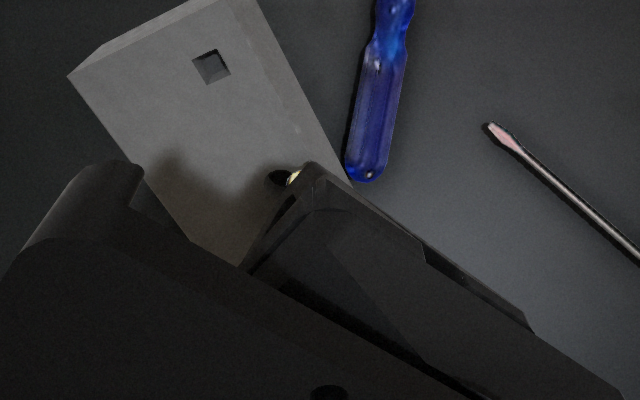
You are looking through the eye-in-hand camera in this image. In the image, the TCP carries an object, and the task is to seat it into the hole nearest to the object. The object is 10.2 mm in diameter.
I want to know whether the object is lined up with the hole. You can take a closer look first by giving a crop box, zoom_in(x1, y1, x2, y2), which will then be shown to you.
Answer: zoom_in(220, 140, 350, 270)
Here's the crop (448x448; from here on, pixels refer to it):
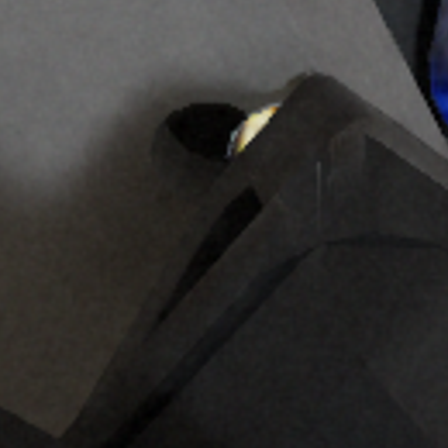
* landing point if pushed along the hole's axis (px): (286, 142)
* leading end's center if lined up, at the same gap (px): (213, 160)
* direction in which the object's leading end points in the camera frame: [-0.10, -0.50, 0.86]

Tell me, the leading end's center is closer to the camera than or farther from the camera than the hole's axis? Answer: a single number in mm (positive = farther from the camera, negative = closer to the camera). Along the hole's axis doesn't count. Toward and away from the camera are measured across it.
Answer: -3
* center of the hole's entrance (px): (213, 156)
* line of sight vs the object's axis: 29 deg
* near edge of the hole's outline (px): (222, 102)

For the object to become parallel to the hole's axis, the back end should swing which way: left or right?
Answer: left
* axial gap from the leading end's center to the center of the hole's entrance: 1 mm
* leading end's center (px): (285, 146)
